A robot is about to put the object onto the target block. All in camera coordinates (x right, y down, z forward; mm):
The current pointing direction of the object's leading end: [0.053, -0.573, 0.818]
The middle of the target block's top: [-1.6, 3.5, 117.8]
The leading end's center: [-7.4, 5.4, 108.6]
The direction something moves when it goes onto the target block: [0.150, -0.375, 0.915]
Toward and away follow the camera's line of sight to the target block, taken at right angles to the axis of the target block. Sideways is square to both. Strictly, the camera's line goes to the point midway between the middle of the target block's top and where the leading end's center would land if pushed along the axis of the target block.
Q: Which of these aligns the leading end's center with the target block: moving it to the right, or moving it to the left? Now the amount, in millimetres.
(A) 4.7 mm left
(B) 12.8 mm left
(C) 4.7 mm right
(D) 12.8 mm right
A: C

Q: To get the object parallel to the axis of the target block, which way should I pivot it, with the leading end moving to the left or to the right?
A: right

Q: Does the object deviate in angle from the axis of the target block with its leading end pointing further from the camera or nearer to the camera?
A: nearer
